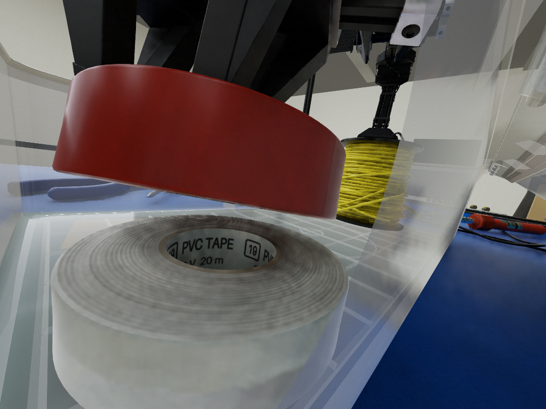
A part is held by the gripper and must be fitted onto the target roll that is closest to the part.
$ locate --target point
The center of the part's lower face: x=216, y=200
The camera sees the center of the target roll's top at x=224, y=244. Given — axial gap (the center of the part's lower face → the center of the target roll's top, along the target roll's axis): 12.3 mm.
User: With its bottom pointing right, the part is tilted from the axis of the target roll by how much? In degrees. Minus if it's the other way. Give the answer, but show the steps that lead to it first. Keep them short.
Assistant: Bottom at x=216, y=200
10 mm back along its center line: x=222, y=169
If it were straight, that would be at x=219, y=168
The difference has a component of 2.4 px right
At about 3.32 px/mm, that's 2.4 / 3.32 = 0.7 mm
Its top leans asin(0.7 / 10) = 4° that way, so its bottom points left
=> -4
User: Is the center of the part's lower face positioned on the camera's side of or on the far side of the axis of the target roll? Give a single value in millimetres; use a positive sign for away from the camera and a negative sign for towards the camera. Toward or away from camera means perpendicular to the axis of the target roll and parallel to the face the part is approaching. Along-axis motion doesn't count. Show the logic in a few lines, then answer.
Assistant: Bottom at x=216, y=200, target roll at x=224, y=244
Gap along the axis ≈ 12.3 mm
Pushed straight on, it lands at x=212, y=238
Its miss has a component of 5.6 px away from the camera
Scale that way ≈ 1.13 px/mm
Offset = 5.6 / 1.13 = 5.0 mm
=> 5.0
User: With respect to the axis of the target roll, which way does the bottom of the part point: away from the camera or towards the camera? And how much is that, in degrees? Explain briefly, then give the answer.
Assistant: If it were straight, the part would be seen about 80° from end-on
It's seen about 90° from end-on
Its top leans 90 - 80 = 10° away from the camera, so its bottom points towards the camera
=> towards, 10°
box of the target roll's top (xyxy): [50, 214, 350, 341]
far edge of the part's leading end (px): x=217, y=201
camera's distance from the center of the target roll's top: 6.7 cm
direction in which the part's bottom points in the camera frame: [-0.17, 0.98, -0.03]
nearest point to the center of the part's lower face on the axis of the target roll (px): x=228, y=205
